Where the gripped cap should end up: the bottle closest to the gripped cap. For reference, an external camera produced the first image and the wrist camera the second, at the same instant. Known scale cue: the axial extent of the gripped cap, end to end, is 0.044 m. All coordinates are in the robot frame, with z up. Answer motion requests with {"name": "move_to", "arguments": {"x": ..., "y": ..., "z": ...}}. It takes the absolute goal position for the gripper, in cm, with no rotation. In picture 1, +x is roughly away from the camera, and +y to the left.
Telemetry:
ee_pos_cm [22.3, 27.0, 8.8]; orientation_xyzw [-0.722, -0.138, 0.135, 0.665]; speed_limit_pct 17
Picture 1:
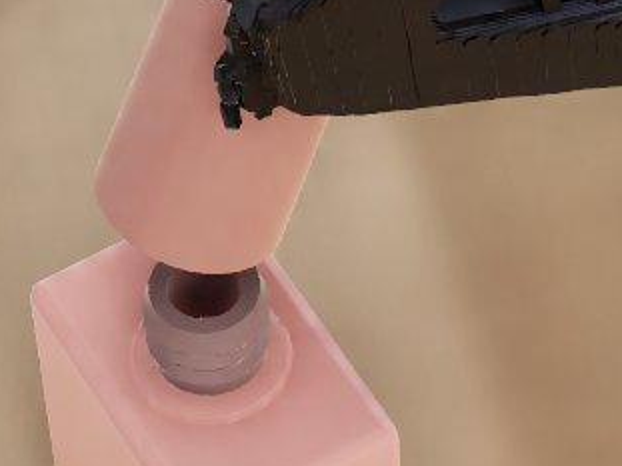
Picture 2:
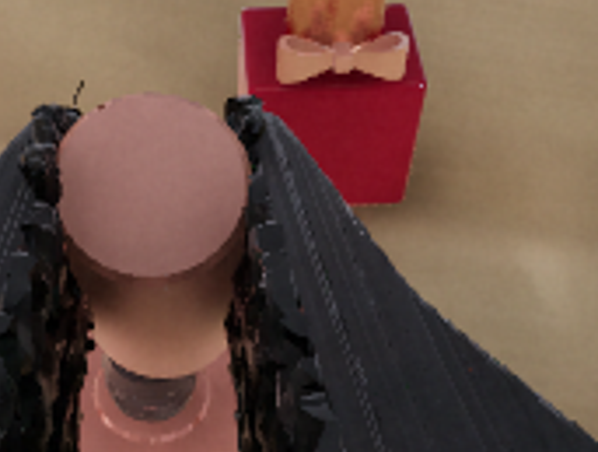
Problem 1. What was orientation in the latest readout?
[-0.722, -0.138, 0.135, 0.665]
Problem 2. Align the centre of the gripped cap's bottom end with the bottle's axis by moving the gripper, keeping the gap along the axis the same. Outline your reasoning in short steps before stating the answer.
Now at [22.3, 27.0, 8.8]
Move by [-0.2, -0.1, 0.0]
x: 22.3 - 0.2 = 22.1
y: 27.0 - 0.1 = 26.9
z: 8.8 + 0.0 = 8.8
Final answer: {"name": "move_to", "arguments": {"x": 22.1, "y": 26.9, "z": 8.8}}
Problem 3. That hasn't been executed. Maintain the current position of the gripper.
{"name": "move_to", "arguments": {"x": 22.3, "y": 27.0, "z": 8.8}}
